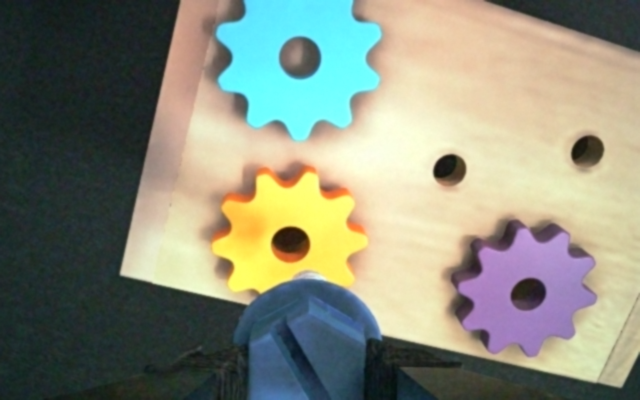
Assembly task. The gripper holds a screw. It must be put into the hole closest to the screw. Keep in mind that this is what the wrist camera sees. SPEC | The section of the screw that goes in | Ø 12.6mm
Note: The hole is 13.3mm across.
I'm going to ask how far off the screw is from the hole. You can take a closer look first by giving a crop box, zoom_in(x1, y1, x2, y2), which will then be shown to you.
zoom_in(140, 170, 370, 400)
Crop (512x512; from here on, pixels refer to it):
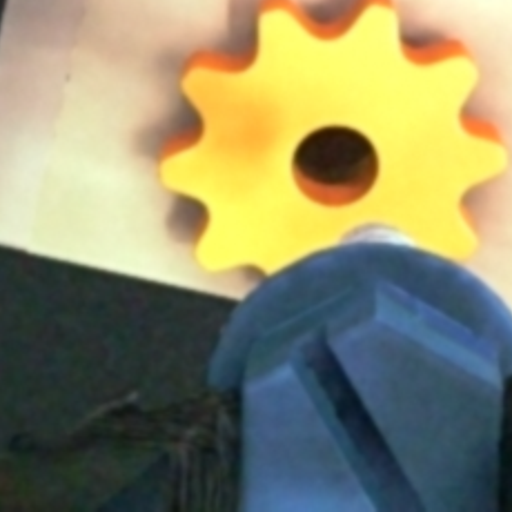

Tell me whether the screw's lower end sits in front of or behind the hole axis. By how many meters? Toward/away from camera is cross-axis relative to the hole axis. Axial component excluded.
Behind, 0.0025 m

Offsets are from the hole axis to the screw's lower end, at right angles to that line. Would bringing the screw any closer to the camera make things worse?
No

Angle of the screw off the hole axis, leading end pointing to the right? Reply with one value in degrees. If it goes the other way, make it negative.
3

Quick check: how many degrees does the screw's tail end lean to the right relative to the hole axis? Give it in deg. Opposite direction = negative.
-3

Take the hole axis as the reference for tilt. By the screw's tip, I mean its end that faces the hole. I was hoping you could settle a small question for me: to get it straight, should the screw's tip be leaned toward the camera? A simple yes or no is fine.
Yes

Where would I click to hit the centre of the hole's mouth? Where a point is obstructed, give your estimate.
[335, 166]

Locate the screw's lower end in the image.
[371, 260]

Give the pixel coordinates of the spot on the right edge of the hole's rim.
[378, 161]

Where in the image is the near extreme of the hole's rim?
[329, 126]

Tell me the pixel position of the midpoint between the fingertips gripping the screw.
[373, 415]

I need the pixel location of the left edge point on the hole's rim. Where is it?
[291, 172]

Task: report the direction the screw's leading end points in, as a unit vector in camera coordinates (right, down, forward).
[-0.01, -0.17, 0.99]

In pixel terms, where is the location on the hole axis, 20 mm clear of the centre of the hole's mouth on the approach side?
[340, 220]

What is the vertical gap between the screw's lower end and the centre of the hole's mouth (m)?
0.0289 m

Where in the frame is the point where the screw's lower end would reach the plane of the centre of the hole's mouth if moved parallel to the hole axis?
[359, 178]

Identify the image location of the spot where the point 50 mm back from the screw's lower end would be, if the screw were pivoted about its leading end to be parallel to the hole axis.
[403, 479]

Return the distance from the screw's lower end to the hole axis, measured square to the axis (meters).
0.0043 m
